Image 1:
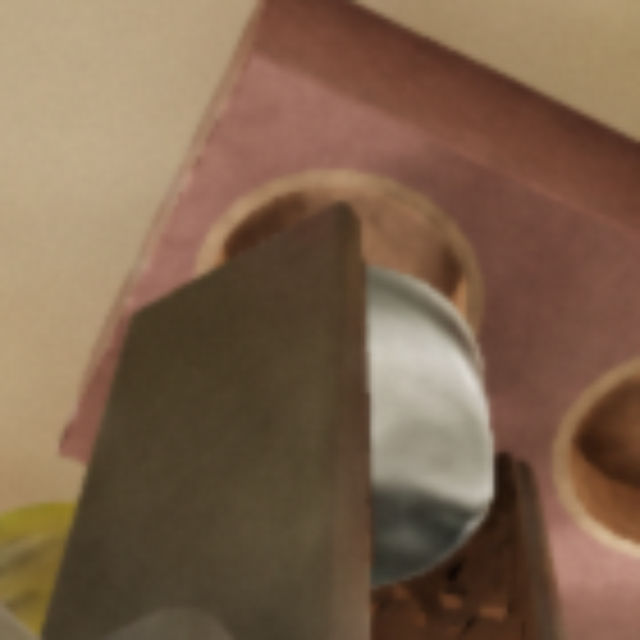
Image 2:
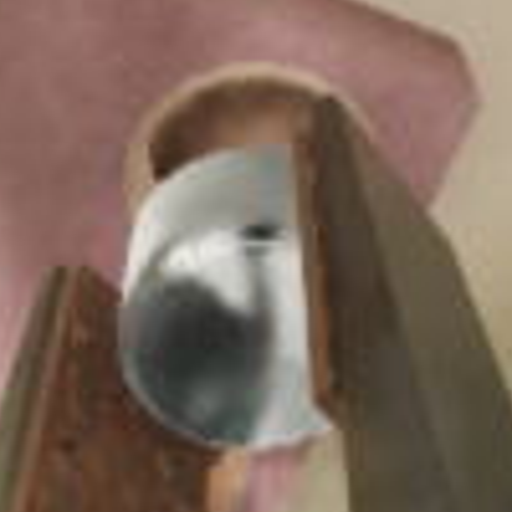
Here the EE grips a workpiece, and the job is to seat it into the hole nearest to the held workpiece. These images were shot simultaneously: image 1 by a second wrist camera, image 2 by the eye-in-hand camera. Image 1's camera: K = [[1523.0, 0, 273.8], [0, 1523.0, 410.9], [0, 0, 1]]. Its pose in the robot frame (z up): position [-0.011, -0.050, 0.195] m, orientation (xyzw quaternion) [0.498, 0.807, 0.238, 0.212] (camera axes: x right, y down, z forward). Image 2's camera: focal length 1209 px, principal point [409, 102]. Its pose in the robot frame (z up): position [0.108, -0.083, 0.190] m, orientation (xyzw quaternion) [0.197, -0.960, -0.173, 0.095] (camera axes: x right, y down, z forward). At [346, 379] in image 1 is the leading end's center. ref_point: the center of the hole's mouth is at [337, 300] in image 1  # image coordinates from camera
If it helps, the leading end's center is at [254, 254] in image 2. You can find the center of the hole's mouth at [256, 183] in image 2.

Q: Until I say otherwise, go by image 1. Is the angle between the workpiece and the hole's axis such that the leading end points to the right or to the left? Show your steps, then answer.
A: Leading end at [346, 379]
10 mm back along its center line: [346, 433]
If it were straight, that would be at [340, 433]
The difference has a component of 6.2 px to the right
At about 9.43 px/mm, that's 6.2 / 9.43 = 0.7 mm
Its back end leans asin(0.7 / 10) = 4° that way, so its leading end points to the left
Answer: left
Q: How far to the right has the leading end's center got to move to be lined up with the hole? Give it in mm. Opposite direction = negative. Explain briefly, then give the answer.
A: Leading end at [346, 379], hole at [337, 300]
Gap along the axis ≈ 15.7 mm
Pushed straight in, it lands at [355, 303]
Its miss has a component of 18.7 px to the right
Scale that way ≈ 8.37 px/mm
Offset = 18.7 / 8.37 = 2.2 mm
Answer: -2.2
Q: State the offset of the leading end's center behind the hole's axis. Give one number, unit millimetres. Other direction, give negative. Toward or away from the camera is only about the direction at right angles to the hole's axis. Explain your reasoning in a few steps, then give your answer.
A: Image 1: leading end at [346, 379], hole at [337, 300]
Image 2: leading end at [254, 254], hole at [256, 183]
Let g be the gap along the axis, d the offset away from image 1's camera, and s the offset to the right in image 1
s ≈ 2.2 mm
In image 1 it looks 8.6 mm out along the axis: 0.54 g + 0.84 d - 0.01 s = 8.6
In image 2 it looks -0.2 mm across the axis (right is positive): -1.0 d - 0.02 s = -0.2
Solving: g = 15.7 mm, d = 0.2 mm
Answer: 0.2
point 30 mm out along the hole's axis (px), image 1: [316, 455]
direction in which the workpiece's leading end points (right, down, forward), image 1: [0.04, -0.59, 0.81]
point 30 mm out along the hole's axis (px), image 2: [255, 298]
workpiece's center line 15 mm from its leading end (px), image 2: [255, 326]
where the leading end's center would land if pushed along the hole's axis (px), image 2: [254, 197]
